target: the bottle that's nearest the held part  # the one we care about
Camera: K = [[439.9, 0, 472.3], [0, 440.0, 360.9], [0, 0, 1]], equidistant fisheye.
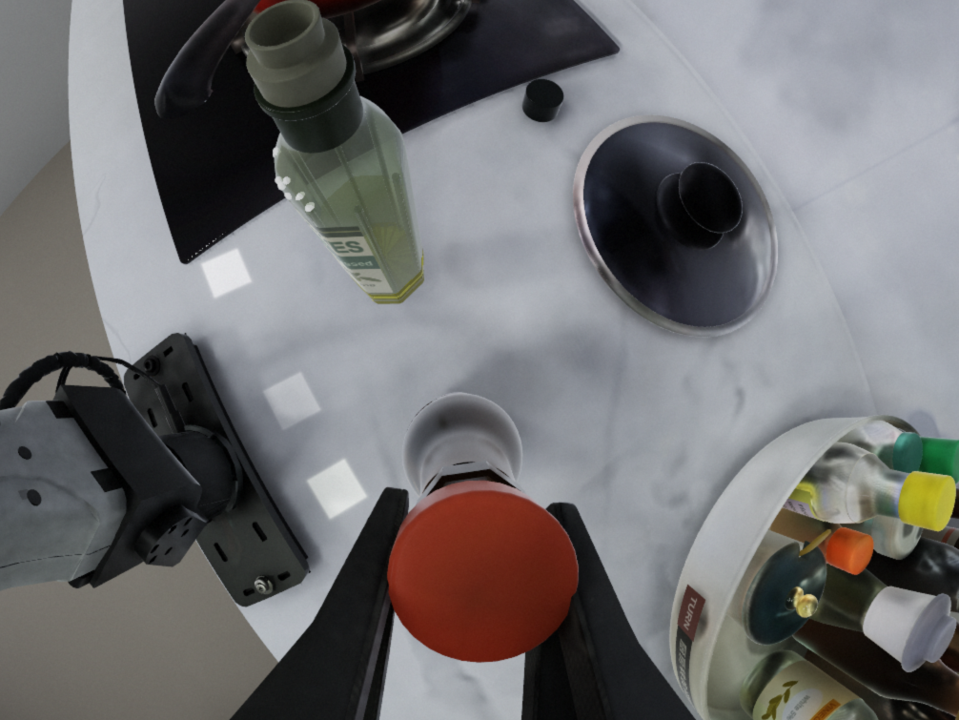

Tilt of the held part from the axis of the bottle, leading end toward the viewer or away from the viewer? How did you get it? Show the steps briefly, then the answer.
Leading end at (477, 558)
10 mm back along its center line: (483, 576)
If it were straight, that would be at (481, 580)
The difference has a component of 2.9 px toward the viewer
At about 5.42 px/mm, that's 2.9 / 5.42 = 0.5 mm
Its tail end leans asin(0.5 / 10) = 3° that way, so its leading end points away from the viewer
So: away

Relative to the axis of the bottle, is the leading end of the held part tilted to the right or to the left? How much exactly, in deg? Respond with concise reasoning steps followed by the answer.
Leading end at (477, 558)
10 mm back along its center line: (483, 576)
If it were straight, that would be at (481, 580)
The difference has a component of 3.1 px to the right
At about 6.22 px/mm, that's 3.1 / 6.22 = 0.5 mm
Its tail end leans asin(0.5 / 10) = 3° that way, so its leading end points to the left
So: 3 degrees left

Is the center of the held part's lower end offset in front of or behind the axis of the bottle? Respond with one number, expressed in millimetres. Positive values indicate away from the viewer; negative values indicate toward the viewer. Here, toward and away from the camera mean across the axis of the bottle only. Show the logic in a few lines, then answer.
Leading end at (477, 558), bottle at (474, 526)
Gap along the axis ≈ 11.0 mm
Pushed straight on, it lands at (474, 538)
Its miss has a component of 11.9 px away from the viewer
Scale that way ≈ 4.49 px/mm
Offset = 11.9 / 4.49 = 2.7 mm
So: 2.7

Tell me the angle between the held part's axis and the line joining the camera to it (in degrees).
19

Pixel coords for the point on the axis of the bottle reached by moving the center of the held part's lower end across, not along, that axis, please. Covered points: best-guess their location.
(477, 544)
